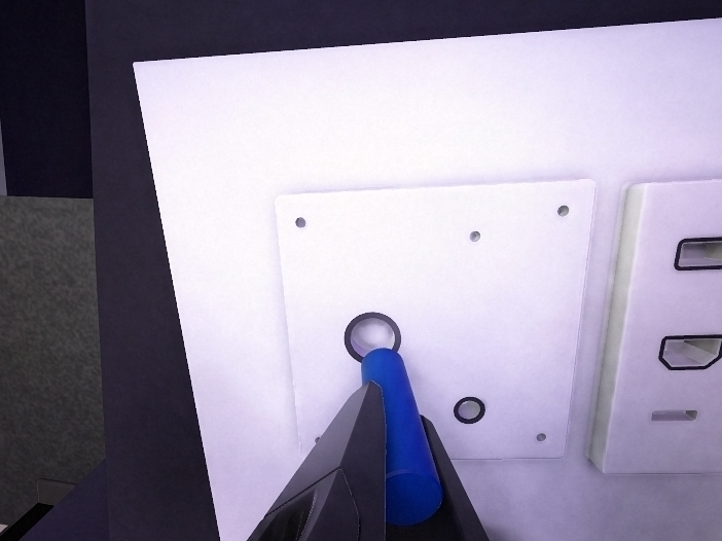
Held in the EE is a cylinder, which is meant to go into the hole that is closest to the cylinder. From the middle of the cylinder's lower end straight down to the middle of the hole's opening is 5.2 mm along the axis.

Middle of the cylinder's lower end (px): (382, 366)
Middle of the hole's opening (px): (372, 339)
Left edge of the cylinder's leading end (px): (360, 368)
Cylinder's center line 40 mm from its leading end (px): (399, 462)
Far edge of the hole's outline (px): (373, 359)
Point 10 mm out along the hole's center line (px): (372, 351)
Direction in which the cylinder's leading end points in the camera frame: [-0.02, -0.29, 0.96]
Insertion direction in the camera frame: [0.04, -0.22, 0.98]
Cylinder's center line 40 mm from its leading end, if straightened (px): (390, 452)

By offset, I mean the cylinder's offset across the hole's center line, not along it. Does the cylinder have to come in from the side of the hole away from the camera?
Yes

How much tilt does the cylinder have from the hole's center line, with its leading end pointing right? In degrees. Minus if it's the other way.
-3

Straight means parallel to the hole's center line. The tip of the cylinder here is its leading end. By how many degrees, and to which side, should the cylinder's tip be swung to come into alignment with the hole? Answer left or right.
3 degrees, right

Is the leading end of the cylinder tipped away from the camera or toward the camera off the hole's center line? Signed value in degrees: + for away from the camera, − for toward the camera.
-4

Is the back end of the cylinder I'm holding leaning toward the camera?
No.
